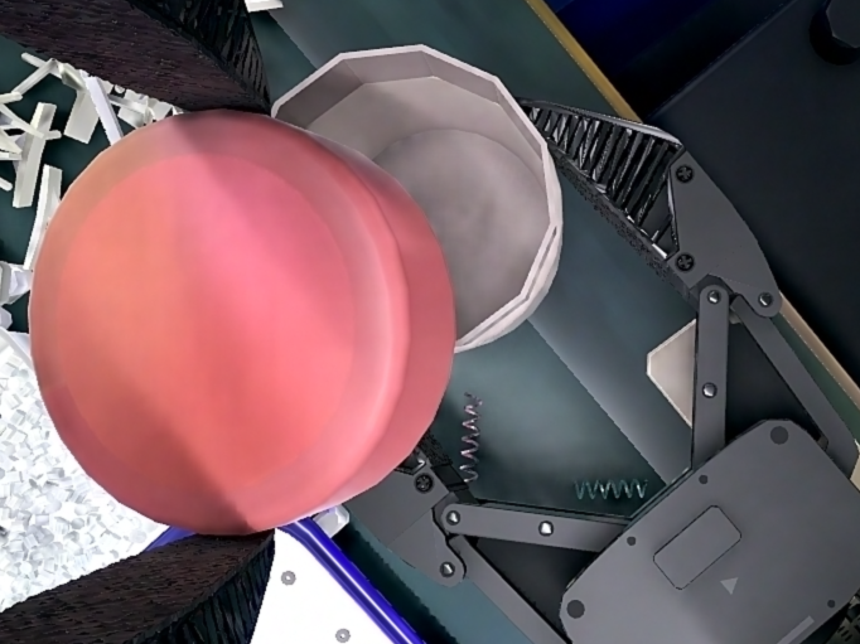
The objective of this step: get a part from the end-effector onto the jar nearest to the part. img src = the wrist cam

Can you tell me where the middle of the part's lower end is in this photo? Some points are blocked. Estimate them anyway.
x=281, y=323
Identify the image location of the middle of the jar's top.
x=400, y=201
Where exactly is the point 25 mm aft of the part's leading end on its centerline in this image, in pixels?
x=206, y=323
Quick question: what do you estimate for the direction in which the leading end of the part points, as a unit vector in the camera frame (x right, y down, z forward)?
[0.22, -0.03, 0.97]
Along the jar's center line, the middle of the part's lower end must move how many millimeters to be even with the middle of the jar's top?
Unclear when looking along the axis: probably 2 to 26 mm. A side view would settle it.
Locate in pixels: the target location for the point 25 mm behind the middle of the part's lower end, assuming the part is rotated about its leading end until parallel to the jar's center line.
x=242, y=323
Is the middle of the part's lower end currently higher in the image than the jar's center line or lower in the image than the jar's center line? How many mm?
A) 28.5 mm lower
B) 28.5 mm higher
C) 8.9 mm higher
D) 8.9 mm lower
A
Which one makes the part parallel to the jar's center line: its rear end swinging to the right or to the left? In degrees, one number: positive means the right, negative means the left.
+16
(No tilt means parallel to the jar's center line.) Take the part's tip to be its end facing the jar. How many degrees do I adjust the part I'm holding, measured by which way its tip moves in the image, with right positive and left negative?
-16°
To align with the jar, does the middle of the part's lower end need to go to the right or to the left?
Right
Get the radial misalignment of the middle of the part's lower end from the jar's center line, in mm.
35.9 mm
